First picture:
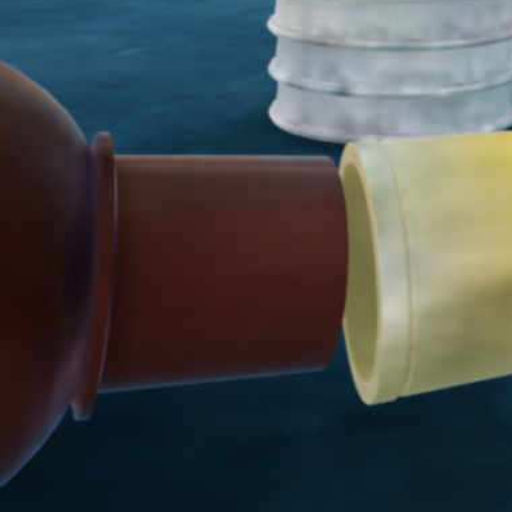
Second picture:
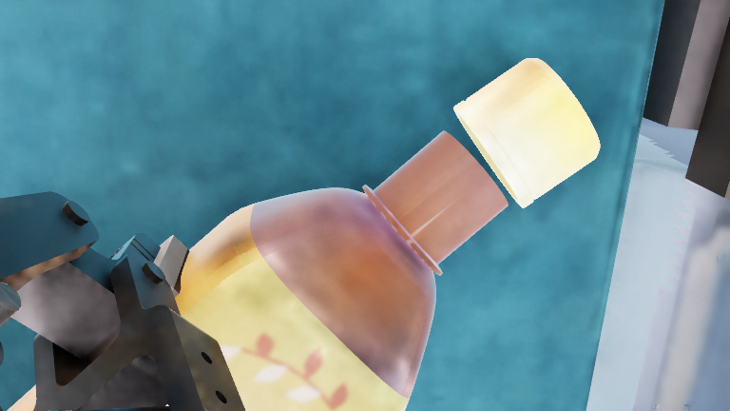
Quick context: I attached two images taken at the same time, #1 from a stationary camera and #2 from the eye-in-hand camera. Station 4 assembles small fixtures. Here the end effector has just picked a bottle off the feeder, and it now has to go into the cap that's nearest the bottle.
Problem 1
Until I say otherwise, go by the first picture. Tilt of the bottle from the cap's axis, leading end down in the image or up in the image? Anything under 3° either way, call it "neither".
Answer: down
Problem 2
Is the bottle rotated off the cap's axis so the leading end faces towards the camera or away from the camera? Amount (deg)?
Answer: 7° away
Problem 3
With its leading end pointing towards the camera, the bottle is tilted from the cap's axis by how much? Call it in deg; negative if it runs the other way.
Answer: -7
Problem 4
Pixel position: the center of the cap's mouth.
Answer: [356, 270]
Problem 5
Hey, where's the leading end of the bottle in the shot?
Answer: [321, 260]
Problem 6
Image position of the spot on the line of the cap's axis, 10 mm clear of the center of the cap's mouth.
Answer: [268, 283]
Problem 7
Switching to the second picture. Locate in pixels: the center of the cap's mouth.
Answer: [487, 157]
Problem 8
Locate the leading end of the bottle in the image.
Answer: [475, 167]
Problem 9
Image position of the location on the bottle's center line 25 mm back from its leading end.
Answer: [400, 232]
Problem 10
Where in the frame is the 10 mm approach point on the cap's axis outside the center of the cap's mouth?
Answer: [455, 180]
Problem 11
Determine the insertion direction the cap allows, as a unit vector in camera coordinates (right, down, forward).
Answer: [0.81, -0.56, -0.15]
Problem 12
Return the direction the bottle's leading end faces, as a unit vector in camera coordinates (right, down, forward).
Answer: [0.75, -0.66, -0.05]
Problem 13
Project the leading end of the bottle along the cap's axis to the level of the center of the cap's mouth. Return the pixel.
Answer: [488, 158]
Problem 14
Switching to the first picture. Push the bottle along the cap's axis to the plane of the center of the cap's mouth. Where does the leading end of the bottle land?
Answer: [356, 256]
